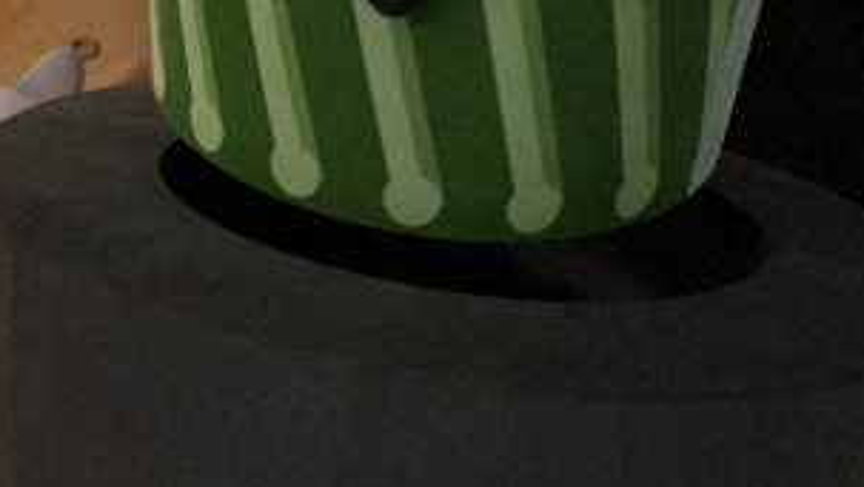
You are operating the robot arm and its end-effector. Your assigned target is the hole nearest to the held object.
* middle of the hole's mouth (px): (469, 190)
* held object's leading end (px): (441, 89)
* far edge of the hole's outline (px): (474, 122)
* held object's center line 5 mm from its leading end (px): (446, 48)
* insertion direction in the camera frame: [-0.14, 0.90, 0.42]
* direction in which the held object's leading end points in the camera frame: [-0.13, 0.77, 0.63]
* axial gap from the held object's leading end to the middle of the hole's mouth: 10 mm
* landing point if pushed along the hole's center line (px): (430, 173)
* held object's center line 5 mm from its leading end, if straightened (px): (447, 45)
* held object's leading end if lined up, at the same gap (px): (481, 104)
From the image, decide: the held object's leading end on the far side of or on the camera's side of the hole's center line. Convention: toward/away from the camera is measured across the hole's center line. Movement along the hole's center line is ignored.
far side
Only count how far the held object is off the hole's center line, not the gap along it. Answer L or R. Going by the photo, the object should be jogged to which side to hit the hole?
R
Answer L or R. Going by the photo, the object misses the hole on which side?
L
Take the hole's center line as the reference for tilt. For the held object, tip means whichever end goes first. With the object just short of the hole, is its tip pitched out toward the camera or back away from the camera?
Back away from the camera
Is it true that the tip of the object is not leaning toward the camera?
Yes
